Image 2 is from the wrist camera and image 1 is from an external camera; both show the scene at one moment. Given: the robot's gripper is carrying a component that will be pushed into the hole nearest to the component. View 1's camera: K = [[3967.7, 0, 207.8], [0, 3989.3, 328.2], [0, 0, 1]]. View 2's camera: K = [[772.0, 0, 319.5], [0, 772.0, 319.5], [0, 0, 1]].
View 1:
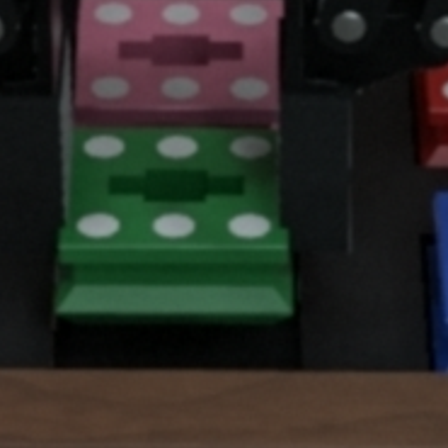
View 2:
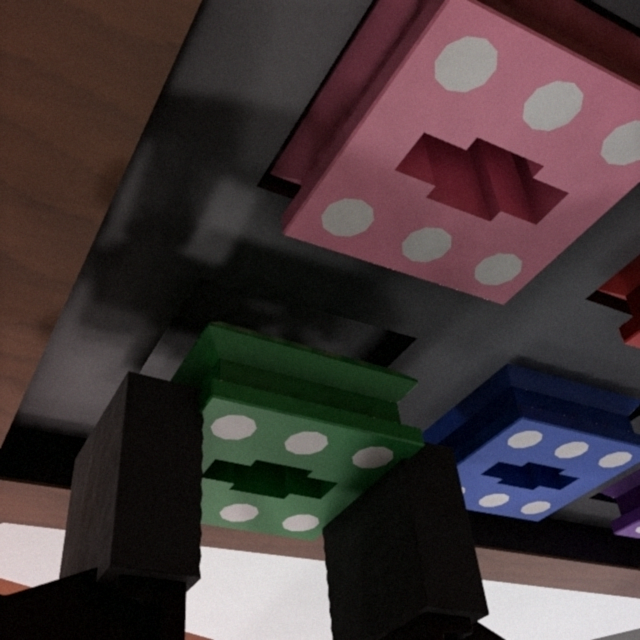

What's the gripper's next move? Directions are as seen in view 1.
Tilt the component's tail end 3 degrees towards the camera, pivoting on its leading end. Shift the component 1 mm towards the camera. Then slide it straight in.
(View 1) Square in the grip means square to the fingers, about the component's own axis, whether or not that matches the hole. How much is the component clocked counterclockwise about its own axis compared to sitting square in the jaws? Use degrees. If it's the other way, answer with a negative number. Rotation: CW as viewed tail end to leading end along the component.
0
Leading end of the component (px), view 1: (176, 269)
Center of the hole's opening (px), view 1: (177, 303)
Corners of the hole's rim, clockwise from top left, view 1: (56, 230), (299, 232), (303, 379), (48, 377)
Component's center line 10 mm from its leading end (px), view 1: (175, 193)
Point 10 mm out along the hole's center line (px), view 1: (177, 230)
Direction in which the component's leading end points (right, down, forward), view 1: [0.01, 0.83, 0.56]
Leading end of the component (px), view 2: (266, 398)
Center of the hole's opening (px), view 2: (262, 374)
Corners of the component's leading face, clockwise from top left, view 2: (212, 310), (406, 365), (306, 465), (133, 430)
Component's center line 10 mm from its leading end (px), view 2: (270, 472)
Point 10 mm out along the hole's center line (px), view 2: (265, 445)
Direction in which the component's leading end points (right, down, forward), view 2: [-0.09, -0.76, 0.64]
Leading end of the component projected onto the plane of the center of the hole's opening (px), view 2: (264, 370)
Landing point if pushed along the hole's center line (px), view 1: (176, 298)
